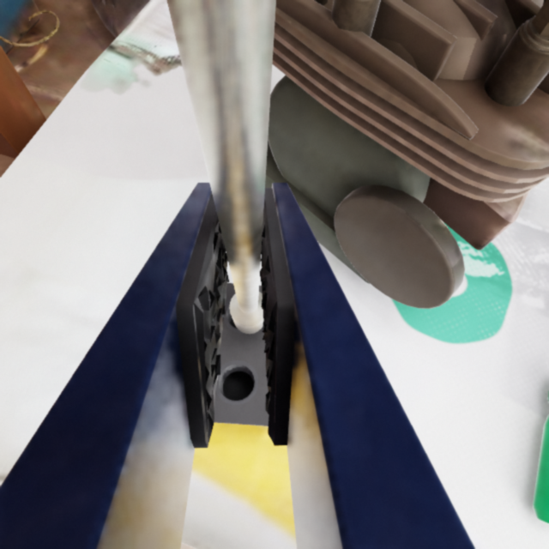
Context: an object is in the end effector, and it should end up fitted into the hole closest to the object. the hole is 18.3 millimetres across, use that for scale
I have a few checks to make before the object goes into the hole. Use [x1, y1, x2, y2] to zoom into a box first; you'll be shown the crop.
[190, 250, 310, 370]
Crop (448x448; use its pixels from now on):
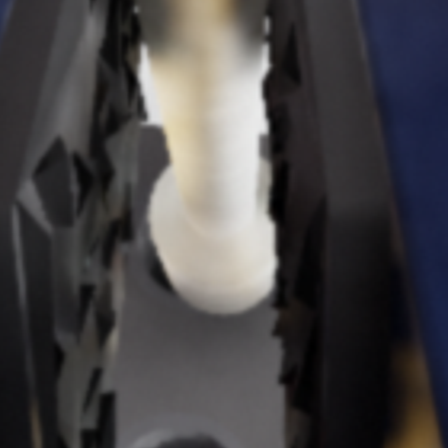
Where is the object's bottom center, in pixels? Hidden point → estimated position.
(223, 255)
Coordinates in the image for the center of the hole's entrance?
(200, 238)
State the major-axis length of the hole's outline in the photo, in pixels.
125
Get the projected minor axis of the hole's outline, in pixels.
118
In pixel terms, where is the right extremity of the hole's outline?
(262, 232)
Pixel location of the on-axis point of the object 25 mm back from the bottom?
(219, 228)
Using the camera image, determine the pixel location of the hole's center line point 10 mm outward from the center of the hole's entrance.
(198, 218)
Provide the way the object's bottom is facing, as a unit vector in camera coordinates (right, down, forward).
[-0.04, 0.25, 0.97]
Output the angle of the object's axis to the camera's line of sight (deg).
8
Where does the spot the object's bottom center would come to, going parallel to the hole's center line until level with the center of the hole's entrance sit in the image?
(224, 266)
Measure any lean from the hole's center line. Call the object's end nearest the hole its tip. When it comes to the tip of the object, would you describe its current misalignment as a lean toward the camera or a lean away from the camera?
Away
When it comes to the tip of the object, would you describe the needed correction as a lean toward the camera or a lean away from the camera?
Toward
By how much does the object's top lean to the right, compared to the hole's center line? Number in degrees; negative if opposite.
-1
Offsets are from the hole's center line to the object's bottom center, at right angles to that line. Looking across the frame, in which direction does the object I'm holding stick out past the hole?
To the right.
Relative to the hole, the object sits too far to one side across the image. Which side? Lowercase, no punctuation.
right
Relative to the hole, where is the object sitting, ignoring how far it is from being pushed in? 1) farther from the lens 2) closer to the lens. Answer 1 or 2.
2
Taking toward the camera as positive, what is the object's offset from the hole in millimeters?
5 mm
